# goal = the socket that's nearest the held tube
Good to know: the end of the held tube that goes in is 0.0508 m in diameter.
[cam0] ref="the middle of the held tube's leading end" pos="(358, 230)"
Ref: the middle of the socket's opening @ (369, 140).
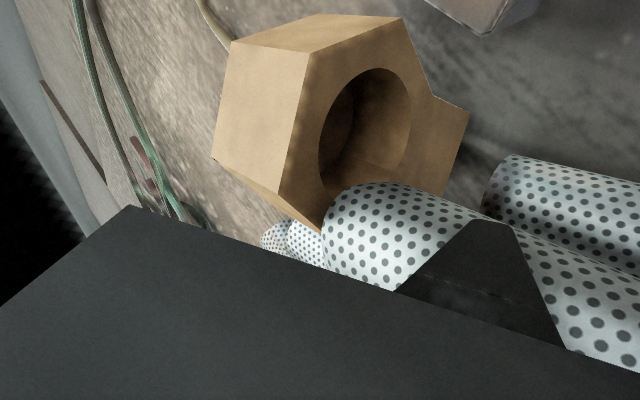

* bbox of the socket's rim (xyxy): [318, 67, 410, 204]
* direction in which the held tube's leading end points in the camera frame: [-0.67, -0.36, 0.65]
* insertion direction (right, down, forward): [-0.67, -0.35, 0.65]
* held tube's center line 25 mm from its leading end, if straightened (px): (407, 257)
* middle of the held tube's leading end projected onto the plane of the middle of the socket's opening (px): (353, 227)

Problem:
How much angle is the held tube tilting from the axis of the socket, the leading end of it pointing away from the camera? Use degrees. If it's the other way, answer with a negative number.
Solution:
0

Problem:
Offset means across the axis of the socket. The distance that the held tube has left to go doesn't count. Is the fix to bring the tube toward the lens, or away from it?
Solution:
Toward the lens, 14.0 mm.
